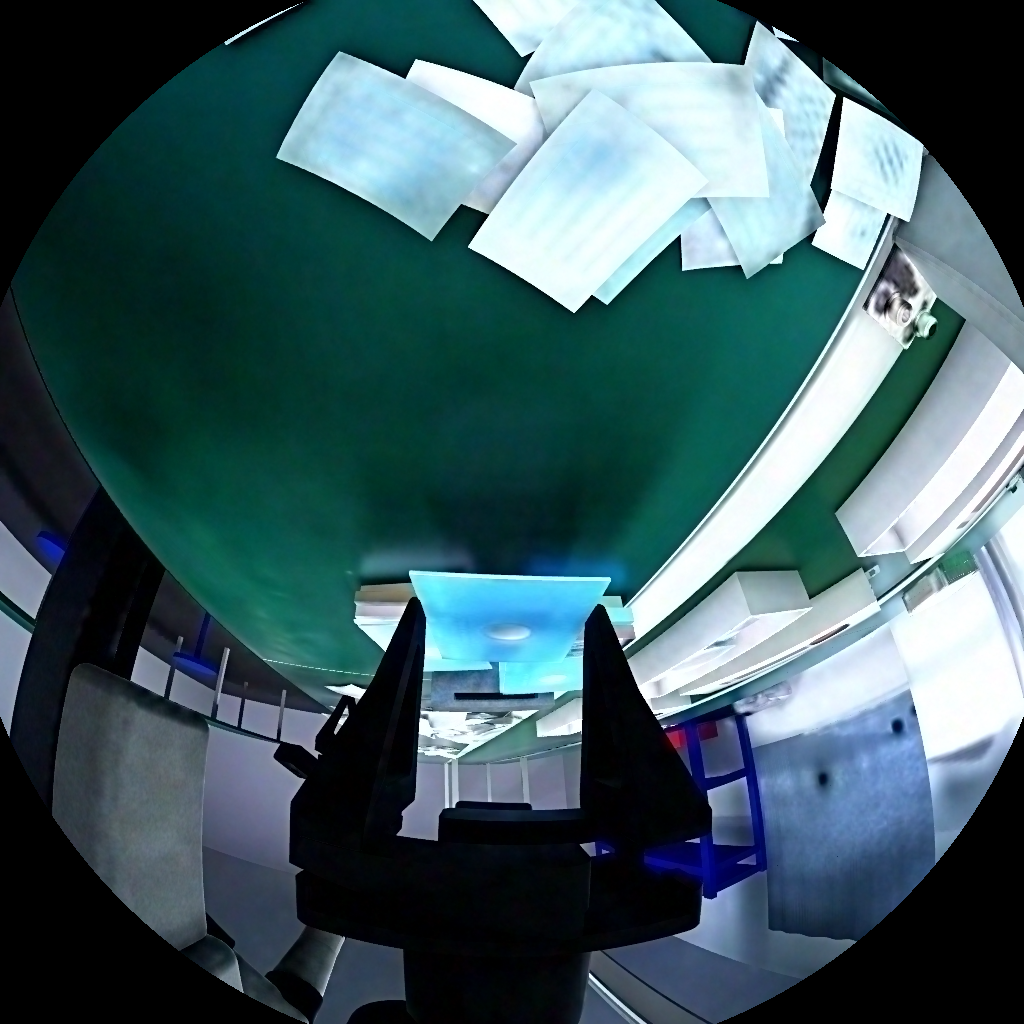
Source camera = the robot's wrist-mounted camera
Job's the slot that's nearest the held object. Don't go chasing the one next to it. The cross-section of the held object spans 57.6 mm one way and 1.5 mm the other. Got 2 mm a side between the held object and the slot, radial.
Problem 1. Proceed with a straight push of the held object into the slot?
Not yet. Twist the held object 4 deg anticlockwise, as seen from its rear end. Move the held object 2 mm to the right and 3 mm toward the top of the picture. Then slide it straight in.
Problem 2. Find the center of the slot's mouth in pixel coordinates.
(496, 696)
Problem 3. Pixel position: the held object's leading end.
(502, 660)
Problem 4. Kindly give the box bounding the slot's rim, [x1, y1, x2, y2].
[453, 691, 538, 699]
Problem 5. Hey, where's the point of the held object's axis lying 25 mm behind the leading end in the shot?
(503, 645)
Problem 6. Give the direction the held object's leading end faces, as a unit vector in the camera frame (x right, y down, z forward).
[-0.05, 0.62, 0.79]
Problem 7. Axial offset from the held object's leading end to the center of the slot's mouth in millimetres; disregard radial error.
Can't tell exactly when looking along the axis: roughly 89 to 119 mm. A side view would help.
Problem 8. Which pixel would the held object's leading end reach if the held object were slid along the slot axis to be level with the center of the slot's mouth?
(493, 699)
